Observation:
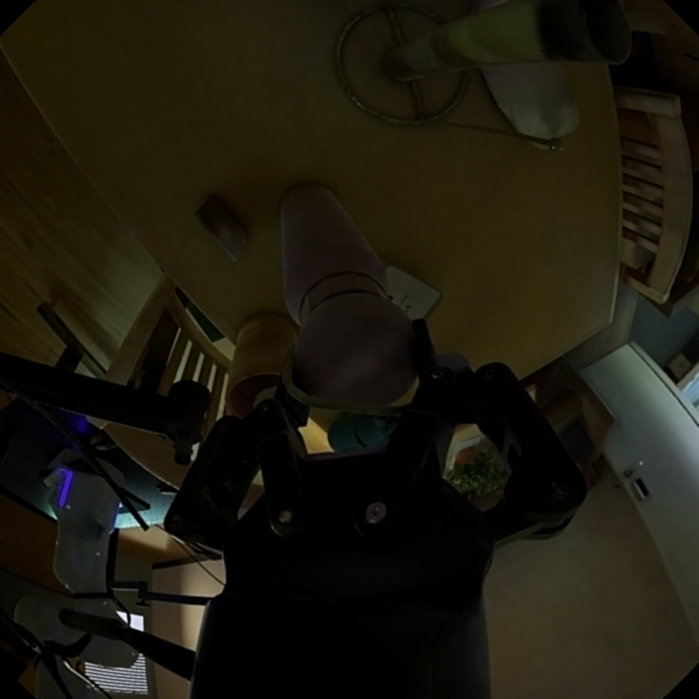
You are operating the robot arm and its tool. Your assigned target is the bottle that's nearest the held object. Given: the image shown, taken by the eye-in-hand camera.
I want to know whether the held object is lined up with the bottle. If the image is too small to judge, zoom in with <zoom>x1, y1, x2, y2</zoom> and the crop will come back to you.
<zoom>220, 260, 430, 470</zoom>
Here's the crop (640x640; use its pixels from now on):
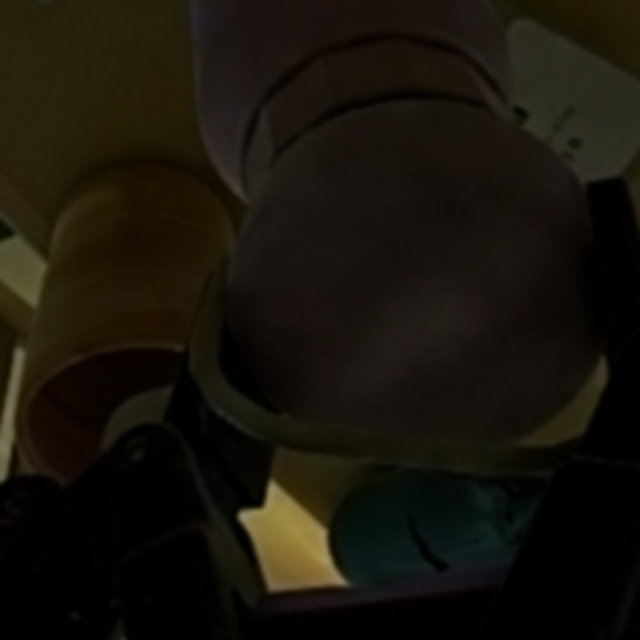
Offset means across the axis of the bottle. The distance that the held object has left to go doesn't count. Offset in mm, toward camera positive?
4 mm
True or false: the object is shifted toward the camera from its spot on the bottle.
True
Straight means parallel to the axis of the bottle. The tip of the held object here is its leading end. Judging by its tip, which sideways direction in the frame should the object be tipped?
Left
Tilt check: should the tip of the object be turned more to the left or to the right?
left
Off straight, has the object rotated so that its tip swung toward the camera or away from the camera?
Away from the camera
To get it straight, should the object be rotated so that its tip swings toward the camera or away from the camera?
Toward the camera
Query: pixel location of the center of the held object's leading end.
[422, 262]
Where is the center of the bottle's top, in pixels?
[397, 211]
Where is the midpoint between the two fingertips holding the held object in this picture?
[426, 250]
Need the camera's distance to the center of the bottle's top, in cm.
18.2 cm
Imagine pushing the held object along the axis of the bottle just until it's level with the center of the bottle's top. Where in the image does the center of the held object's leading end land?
[397, 191]
